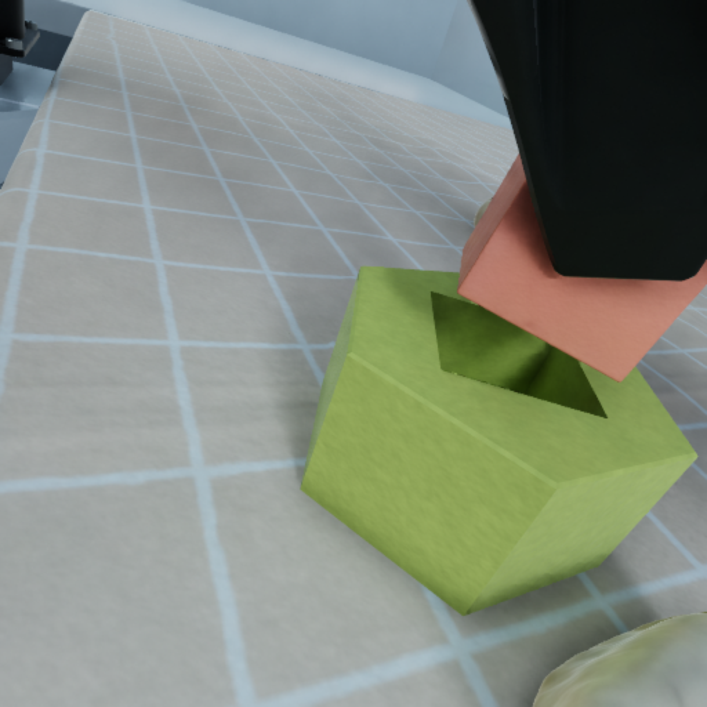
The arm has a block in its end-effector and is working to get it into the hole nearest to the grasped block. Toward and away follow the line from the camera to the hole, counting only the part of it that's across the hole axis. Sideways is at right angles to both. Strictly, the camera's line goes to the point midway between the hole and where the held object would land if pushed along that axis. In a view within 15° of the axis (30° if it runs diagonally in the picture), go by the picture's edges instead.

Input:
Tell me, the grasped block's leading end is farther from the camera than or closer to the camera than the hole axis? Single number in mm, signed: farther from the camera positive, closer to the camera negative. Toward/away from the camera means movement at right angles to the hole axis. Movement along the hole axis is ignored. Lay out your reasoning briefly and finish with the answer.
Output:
Lower end at (530, 308), hole at (509, 347)
Gap along the axis ≈ 10.5 mm
Pushed straight in, it lands at (508, 347)
Its miss has a component of 0.5 px closer to the camera
Scale that way ≈ 1.87 px/mm
Offset = 0.5 / 1.87 = 0.3 mm
Answer: -0.3

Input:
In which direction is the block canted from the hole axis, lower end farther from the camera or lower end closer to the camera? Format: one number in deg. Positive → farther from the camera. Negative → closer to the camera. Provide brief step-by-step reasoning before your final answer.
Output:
Lower end at (530, 308)
10 mm back along its center line: (558, 268)
If it were straight, that would be at (553, 266)
The difference has a component of 1.3 px farther from the camera
At about 1.35 px/mm, that's 1.3 / 1.35 = 1.0 mm
Its rear end leans asin(1.0 / 10) = 6° that way, so its lower end points closer to the camera
Answer: -6

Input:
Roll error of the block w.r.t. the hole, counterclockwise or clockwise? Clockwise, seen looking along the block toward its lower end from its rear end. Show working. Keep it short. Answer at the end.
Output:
Across its lower end, its midline runs from (458, 269) to (602, 347)
Matched to the hole, that would run from (459, 274) to (598, 340)
So it's rolled about 11° clockwise
Answer: Clockwise

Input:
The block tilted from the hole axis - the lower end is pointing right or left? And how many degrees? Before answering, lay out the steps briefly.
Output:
Lower end at (530, 308)
10 mm back along its center line: (558, 268)
If it were straight, that would be at (553, 266)
The difference has a component of 5.7 px right
At about 5.09 px/mm, that's 5.7 / 5.09 = 1.1 mm
Its rear end leans asin(1.1 / 10) = 6° that way, so its lower end points left
Answer: 6° left
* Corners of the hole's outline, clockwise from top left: (430, 290), (562, 331), (609, 419), (440, 369)
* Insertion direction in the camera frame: [-0.28, 0.80, 0.53]
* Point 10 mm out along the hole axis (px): (530, 310)
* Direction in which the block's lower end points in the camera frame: [-0.42, 0.78, 0.47]
